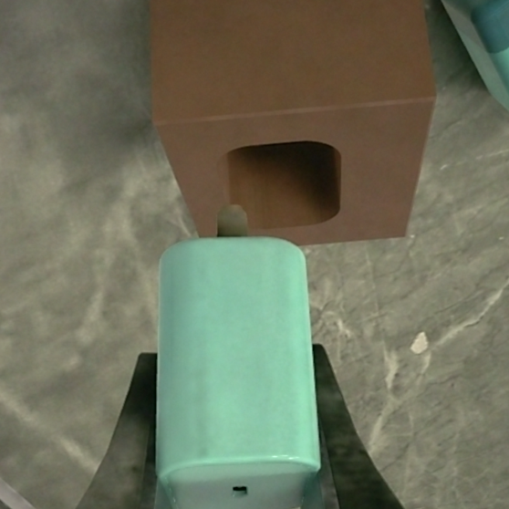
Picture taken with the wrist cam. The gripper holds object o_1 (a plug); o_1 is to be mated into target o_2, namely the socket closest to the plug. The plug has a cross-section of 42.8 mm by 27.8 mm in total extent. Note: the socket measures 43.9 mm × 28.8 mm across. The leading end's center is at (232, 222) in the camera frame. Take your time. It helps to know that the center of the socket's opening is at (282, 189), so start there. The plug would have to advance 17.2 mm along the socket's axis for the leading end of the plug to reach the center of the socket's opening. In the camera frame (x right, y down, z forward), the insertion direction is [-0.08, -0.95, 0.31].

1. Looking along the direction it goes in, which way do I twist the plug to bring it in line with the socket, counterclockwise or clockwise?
Twist it 6° counterclockwise.

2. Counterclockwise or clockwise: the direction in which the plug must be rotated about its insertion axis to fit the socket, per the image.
counterclockwise

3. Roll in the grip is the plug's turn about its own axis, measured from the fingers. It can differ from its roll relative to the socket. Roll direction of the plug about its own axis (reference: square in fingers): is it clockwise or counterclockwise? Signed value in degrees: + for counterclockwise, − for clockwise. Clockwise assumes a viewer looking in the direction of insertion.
1

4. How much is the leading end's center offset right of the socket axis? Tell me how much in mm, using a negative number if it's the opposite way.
-12.0

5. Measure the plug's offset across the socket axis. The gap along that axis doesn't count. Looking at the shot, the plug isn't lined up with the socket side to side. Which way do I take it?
Right

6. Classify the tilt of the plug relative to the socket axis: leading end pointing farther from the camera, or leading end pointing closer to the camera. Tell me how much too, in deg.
Farther, 7 degrees

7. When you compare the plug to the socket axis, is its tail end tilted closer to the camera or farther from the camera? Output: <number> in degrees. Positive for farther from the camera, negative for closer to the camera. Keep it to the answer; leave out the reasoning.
-7

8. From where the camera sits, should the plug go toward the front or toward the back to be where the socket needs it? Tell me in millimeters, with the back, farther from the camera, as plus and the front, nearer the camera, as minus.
+19.2 mm

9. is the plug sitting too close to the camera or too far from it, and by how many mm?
too close to the camera, 19.2 mm

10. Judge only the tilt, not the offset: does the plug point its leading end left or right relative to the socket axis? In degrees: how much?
Right, 1 degree

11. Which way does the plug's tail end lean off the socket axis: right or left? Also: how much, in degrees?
Left, 1 degree

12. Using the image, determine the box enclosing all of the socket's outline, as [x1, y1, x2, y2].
[216, 141, 341, 229]

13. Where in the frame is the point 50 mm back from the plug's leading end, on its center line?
(238, 449)

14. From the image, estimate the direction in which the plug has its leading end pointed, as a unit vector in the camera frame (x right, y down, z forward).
[-0.06, -0.91, 0.42]

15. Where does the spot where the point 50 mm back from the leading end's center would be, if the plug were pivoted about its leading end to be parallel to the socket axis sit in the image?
(244, 455)

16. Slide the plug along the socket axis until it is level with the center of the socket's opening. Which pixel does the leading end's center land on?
(228, 152)
